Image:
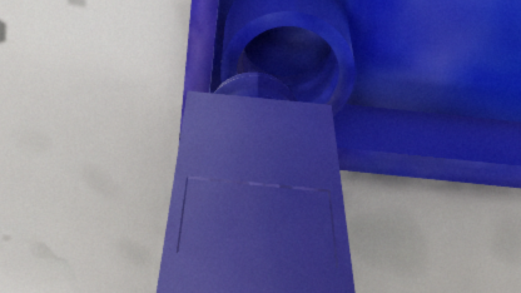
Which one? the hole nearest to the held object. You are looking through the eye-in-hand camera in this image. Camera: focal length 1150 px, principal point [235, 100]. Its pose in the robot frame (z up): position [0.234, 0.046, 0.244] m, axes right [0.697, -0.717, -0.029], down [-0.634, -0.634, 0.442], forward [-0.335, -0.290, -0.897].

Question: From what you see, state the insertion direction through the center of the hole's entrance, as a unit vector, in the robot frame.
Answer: [0.00, 0.00, -1.00]
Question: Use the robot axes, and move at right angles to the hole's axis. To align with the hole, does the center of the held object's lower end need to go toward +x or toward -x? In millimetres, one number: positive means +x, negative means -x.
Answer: +7.2
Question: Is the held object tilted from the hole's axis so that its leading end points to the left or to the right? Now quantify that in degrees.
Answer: 0 deg
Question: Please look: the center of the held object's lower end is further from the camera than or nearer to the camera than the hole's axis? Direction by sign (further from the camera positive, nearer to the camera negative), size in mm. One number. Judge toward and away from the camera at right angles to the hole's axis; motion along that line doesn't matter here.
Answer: +2.1
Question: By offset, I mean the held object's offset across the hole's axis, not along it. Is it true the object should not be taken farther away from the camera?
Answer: Yes
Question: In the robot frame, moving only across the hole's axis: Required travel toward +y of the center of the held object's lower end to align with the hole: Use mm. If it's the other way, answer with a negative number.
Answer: -4.2
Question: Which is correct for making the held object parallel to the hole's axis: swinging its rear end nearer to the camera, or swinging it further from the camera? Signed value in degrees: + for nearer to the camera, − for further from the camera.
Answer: -2
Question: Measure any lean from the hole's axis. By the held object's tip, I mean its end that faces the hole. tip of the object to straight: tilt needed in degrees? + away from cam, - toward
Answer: -2°
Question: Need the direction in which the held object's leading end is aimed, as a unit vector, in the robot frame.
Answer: [-0.03, -0.02, -1.00]
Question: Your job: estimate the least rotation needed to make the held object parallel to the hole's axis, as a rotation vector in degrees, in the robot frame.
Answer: [1, -2, 0]
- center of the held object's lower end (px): [253, 111]
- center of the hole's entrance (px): [287, 73]
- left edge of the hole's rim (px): [235, 73]
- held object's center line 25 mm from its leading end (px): [252, 161]
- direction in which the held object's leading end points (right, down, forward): [0.02, -0.41, 0.91]
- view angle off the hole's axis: 25 deg
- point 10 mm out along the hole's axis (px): [288, 91]
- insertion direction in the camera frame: [0.03, -0.44, 0.90]
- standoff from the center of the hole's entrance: 16.4 mm
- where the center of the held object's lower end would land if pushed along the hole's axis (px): [254, 81]
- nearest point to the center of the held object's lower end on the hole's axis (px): [288, 103]
